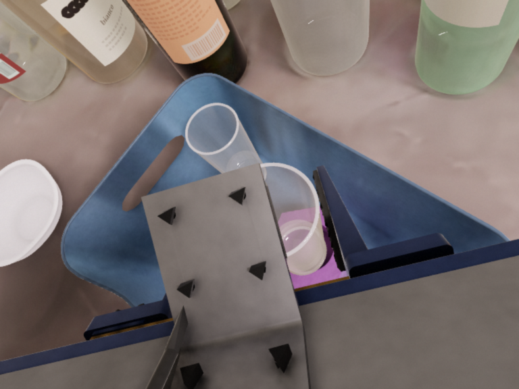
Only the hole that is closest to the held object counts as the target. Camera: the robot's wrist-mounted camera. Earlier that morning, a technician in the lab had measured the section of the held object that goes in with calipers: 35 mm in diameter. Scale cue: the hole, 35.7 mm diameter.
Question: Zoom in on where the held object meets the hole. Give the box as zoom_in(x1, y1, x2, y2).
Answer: zoom_in(240, 170, 370, 300)
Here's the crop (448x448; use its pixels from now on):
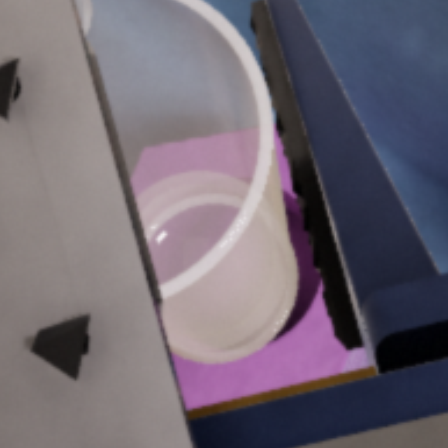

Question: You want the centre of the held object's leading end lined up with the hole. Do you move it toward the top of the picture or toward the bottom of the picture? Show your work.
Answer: Lower end at x=213, y=277, hole at x=234, y=261
Gap along the axis ≈ 3.9 mm
Pushed straight in, it lands at x=216, y=281
Its miss has a component of 19.0 px toward the bottom of the picture
Scale that way ≈ 4.88 px/mm
Offset = 19.0 / 4.88 = 3.9 mm
So: Up

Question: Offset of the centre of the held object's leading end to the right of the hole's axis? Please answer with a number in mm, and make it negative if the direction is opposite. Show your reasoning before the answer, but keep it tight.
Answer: Lower end at x=213, y=277, hole at x=234, y=261
Gap along the axis ≈ 3.9 mm
Pushed straight in, it lands at x=216, y=281
Its miss has a component of 18.6 px to the left
Scale that way ≈ 4.87 px/mm
Offset = 18.6 / 4.87 = 3.8 mm
So: -3.8

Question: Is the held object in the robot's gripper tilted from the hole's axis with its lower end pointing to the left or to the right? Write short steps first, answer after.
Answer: Lower end at x=213, y=277
50 mm back along its center line: x=169, y=224
If it were straight, that would be at x=160, y=222
The difference has a component of 9.3 px to the right
At about 5.88 px/mm, that's 9.3 / 5.88 = 1.6 mm
Its top leans asin(1.6 / 50) = 2° that way, so its lower end points to the left
So: Left

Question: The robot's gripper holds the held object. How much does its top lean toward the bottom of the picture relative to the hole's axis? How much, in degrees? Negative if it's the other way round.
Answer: +1

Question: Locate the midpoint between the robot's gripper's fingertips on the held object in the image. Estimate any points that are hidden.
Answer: x=114, y=122

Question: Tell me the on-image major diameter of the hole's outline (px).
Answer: 175 px

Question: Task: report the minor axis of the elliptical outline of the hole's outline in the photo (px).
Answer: 171 px

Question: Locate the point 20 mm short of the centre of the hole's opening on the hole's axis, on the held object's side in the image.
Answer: x=217, y=240

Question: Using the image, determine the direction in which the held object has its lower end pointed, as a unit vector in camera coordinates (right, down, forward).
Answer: [0.25, 0.31, 0.92]
